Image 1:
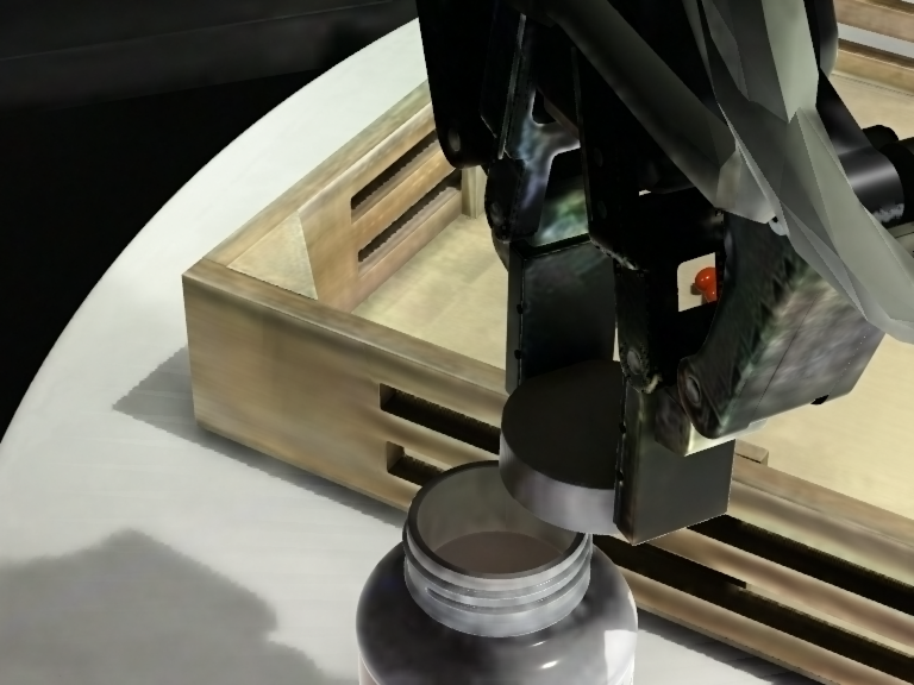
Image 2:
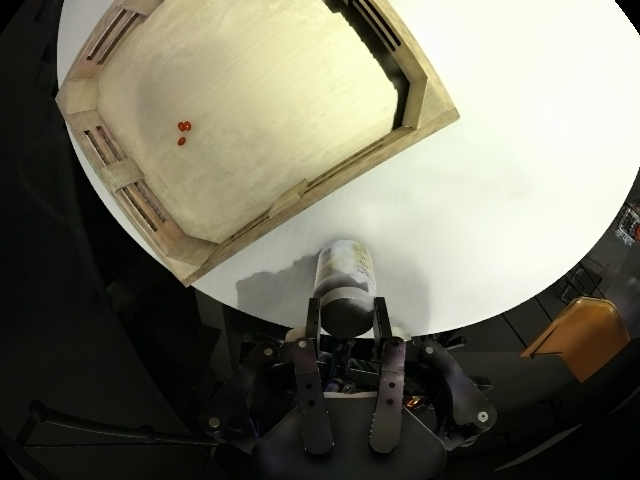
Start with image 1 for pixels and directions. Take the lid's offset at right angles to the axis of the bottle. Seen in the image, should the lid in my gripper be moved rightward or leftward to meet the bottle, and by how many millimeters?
Leftward, 19.7 mm

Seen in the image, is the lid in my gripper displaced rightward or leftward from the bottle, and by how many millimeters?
Rightward, 19.7 mm

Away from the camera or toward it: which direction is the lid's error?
Away from the camera.

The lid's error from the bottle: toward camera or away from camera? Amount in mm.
Away from camera, 10.2 mm.

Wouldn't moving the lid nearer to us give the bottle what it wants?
Yes
